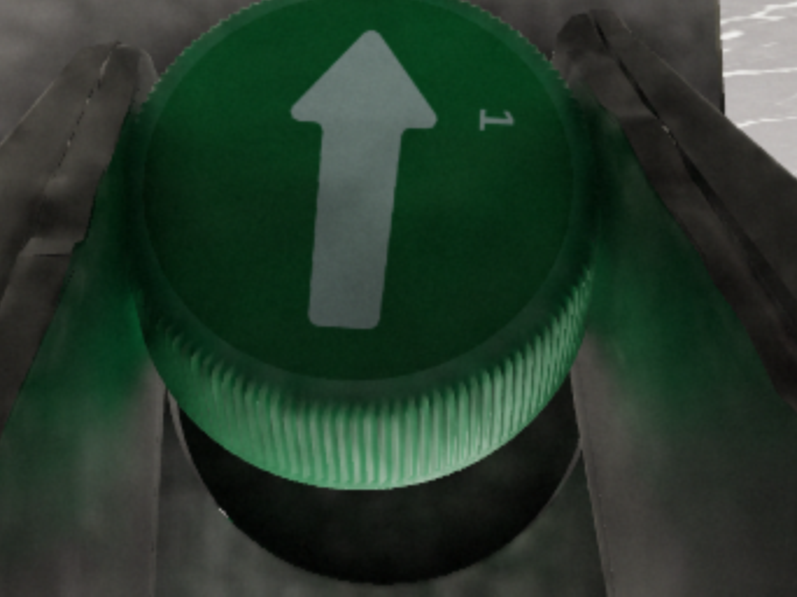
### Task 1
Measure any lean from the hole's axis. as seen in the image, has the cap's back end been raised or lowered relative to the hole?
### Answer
it's been raised.

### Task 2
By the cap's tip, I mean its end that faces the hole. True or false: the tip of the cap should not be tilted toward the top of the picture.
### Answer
False

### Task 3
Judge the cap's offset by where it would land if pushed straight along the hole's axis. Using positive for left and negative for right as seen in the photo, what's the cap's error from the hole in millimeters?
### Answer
+1.3 mm

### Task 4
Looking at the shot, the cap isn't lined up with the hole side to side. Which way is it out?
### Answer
Left

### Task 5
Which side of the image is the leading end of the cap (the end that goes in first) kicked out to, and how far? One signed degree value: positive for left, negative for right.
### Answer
-2°

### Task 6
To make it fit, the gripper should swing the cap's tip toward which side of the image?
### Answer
Left

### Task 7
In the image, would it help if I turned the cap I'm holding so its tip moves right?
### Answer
No

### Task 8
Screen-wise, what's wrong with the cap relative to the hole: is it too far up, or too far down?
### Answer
It's too far up on the screen.

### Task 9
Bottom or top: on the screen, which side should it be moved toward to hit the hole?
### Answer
bottom

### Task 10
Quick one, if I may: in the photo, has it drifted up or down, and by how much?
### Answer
Up, 3.0 mm
